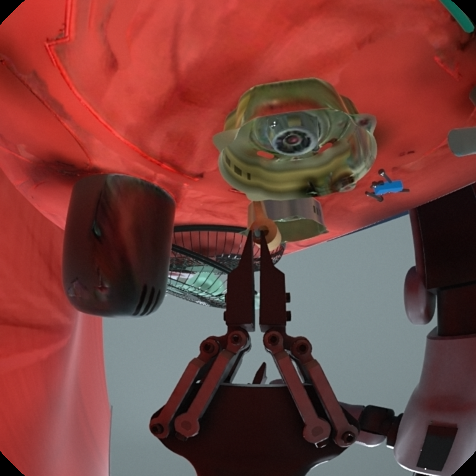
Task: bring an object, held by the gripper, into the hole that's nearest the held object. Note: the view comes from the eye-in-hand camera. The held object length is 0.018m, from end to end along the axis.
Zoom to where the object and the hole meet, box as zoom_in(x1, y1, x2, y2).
zoom_in(210, 170, 310, 270)
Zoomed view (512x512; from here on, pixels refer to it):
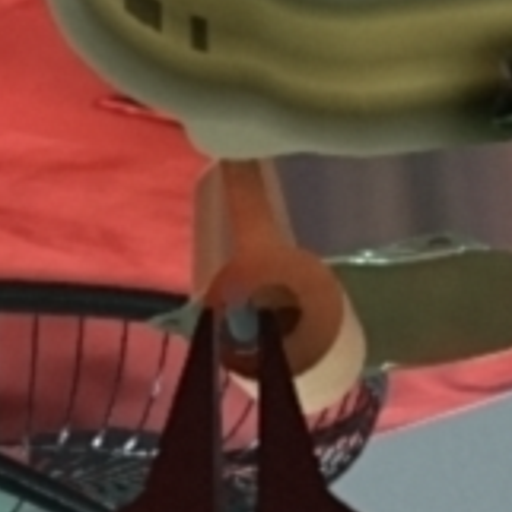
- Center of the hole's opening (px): x=271, y=312
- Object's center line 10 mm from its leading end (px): x=240, y=312
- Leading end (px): x=245, y=333

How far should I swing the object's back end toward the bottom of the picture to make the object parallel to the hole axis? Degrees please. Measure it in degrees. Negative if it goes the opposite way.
-2

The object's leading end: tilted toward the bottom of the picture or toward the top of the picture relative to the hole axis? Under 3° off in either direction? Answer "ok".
ok

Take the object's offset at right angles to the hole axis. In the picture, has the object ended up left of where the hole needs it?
Yes
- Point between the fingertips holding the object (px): x=242, y=306
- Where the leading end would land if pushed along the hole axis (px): x=252, y=341

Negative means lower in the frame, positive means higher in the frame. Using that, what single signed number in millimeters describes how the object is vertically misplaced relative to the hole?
-4 mm
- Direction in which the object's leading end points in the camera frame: [0.15, 0.24, 0.96]
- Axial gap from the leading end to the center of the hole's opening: 4 mm
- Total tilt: 10°
